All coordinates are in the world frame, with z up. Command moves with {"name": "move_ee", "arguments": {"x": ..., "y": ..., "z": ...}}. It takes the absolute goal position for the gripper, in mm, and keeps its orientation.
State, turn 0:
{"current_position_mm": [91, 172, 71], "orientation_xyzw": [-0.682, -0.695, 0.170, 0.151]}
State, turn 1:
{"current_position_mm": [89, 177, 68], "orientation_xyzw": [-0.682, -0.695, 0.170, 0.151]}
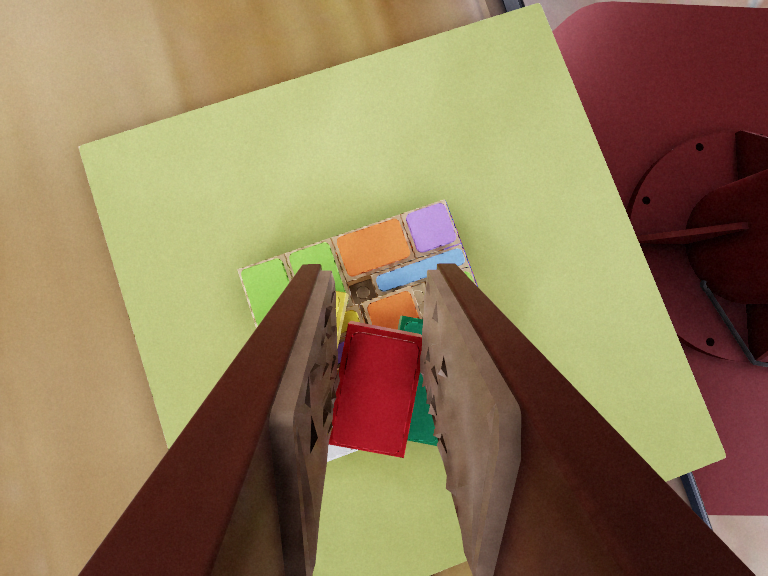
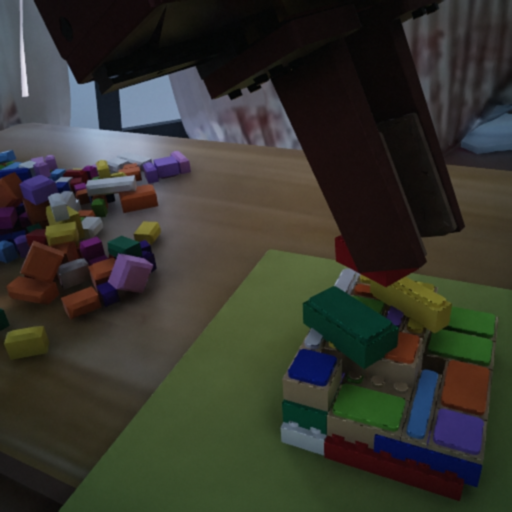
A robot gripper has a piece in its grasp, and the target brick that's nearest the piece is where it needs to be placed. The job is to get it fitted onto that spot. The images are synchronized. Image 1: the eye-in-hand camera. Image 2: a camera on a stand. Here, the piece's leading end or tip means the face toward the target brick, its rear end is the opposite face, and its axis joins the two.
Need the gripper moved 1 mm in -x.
{"name": "move_ee", "arguments": {"x": 88, "y": 177, "z": 68}}
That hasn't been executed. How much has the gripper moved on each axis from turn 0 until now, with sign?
[-2, 5, -3]
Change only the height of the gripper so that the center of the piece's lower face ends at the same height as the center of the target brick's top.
{"name": "move_ee", "arguments": {"x": 89, "y": 177, "z": 54}}
